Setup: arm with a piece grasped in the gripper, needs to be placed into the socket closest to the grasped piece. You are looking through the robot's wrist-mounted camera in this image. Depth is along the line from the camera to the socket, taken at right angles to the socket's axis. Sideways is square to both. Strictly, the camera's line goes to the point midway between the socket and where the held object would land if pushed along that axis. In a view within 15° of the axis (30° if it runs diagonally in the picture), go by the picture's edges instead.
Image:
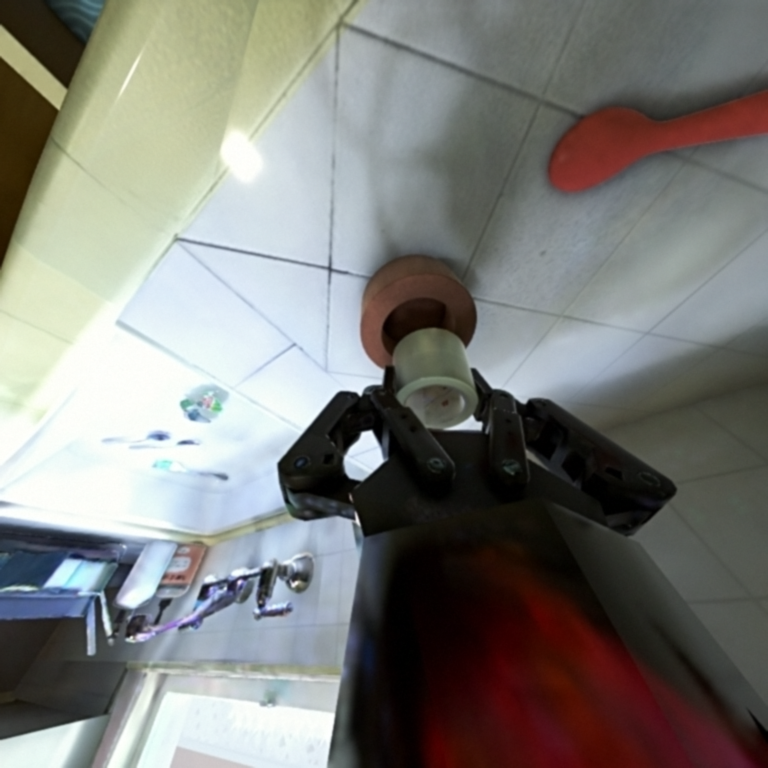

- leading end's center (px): (428, 358)
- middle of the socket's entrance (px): (418, 334)
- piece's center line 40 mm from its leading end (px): (432, 397)
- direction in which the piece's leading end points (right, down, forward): [0.05, -0.73, 0.68]
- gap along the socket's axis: 10.1 mm
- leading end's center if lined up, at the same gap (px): (420, 341)
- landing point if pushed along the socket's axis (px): (425, 351)
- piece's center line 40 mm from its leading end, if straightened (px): (439, 395)
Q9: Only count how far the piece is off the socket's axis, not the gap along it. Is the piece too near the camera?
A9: No
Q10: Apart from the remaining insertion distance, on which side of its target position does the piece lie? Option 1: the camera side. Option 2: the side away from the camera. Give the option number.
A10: 2
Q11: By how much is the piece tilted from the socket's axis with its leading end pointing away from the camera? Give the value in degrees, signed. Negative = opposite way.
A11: 0
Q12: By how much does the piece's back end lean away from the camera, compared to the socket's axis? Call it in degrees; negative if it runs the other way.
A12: 0
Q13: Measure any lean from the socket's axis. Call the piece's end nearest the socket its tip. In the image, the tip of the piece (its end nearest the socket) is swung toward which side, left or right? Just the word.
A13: right
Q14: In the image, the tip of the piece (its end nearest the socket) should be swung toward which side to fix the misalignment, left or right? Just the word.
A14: left
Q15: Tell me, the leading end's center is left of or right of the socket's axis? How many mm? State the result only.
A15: right, 1.8 mm
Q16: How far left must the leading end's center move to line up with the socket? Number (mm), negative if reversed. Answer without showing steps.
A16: 1.8
